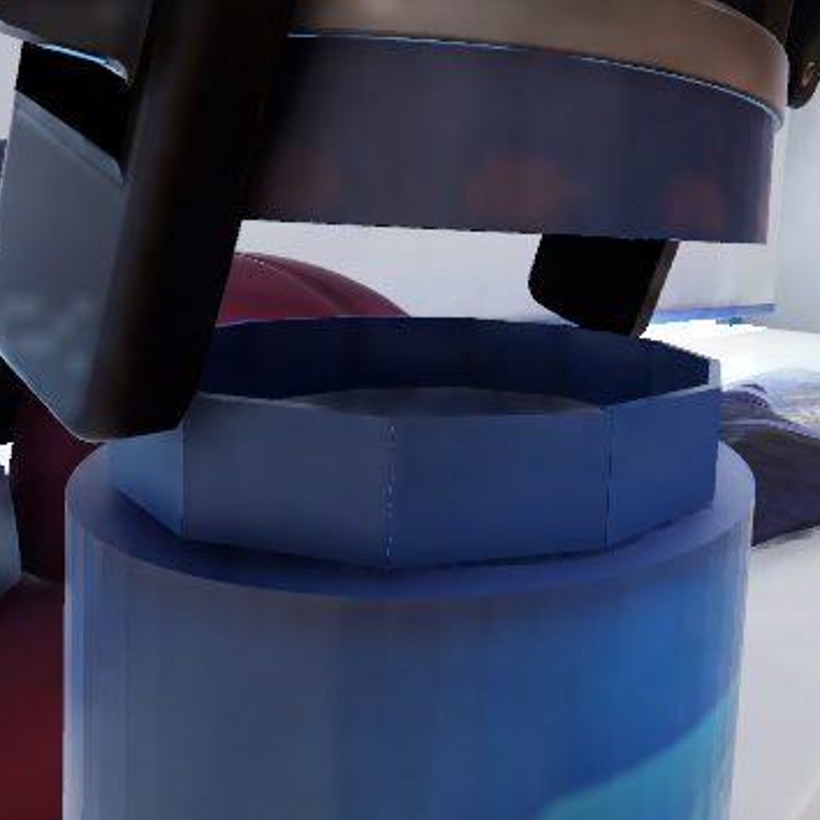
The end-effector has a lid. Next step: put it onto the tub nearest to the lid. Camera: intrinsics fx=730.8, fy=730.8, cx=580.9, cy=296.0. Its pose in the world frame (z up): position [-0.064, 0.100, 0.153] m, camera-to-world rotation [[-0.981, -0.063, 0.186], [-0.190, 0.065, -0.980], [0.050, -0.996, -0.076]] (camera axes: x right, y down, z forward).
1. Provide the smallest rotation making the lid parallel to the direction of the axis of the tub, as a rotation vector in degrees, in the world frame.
[0, 0, 0]
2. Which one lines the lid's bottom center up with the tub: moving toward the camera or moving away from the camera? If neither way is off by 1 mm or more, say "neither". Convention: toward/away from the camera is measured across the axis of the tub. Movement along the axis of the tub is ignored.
toward
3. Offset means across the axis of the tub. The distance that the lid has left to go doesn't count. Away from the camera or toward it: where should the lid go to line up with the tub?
Toward it
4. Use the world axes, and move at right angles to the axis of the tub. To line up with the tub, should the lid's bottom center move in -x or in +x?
-x
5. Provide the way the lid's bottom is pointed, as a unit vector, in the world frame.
[0.00, 0.00, -1.00]
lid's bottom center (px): [456, 230]
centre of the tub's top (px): [447, 346]
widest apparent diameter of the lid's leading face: 676 px
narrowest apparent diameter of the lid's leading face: 4 px
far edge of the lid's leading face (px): [455, 230]
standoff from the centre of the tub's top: 13.7 mm
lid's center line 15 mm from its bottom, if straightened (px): [460, 104]
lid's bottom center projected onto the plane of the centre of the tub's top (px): [451, 342]
